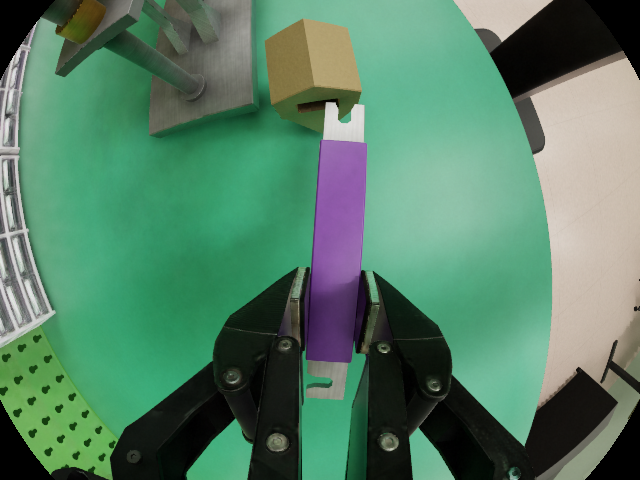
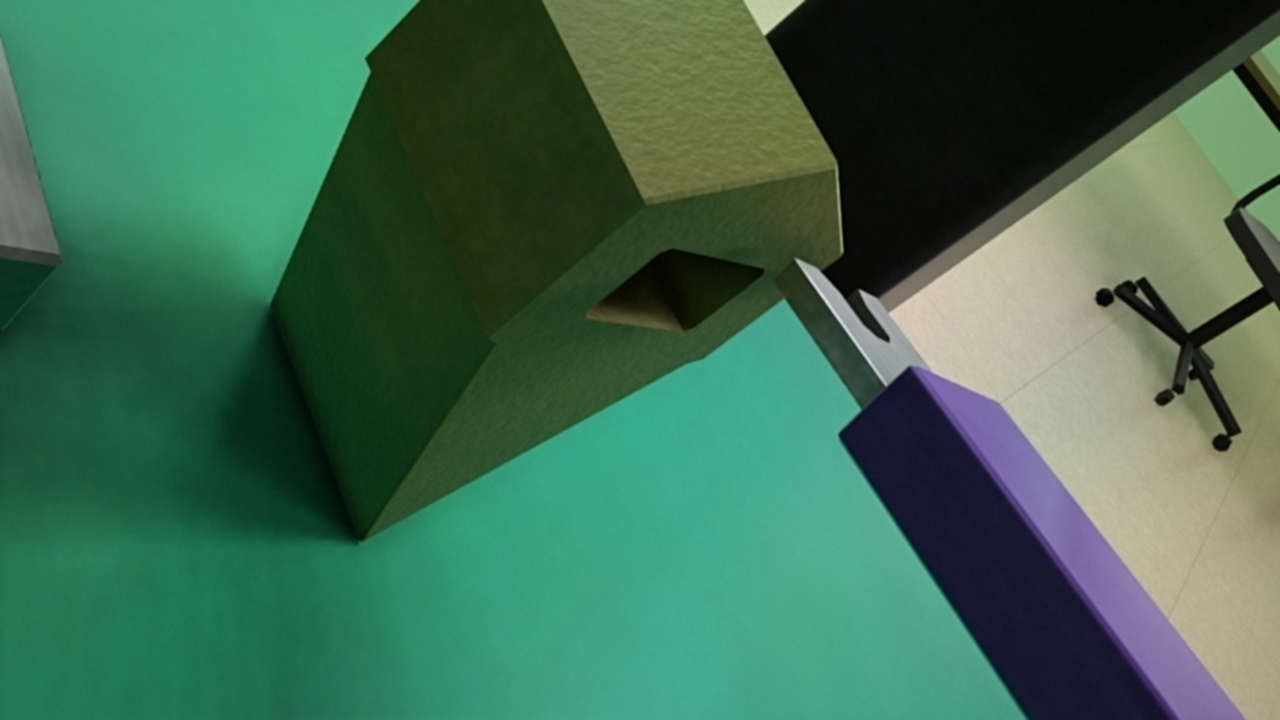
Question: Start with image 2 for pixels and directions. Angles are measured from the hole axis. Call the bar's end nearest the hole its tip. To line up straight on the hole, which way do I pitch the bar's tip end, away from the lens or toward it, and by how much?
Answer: Toward the lens, 15°
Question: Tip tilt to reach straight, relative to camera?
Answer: 15° toward the camera.
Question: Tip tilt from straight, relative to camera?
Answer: 15° away from the camera.
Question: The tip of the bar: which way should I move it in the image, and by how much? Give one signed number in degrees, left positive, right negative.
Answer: -5°
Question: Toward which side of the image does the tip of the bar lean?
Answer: Left
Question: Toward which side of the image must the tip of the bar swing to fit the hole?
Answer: Right
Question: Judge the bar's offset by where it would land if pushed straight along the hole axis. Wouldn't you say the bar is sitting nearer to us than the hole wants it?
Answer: No
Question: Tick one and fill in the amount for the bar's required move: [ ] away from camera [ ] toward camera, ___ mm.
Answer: Toward camera, 7 mm
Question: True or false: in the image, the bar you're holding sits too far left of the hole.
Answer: False
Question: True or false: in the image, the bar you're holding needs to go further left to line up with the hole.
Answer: True
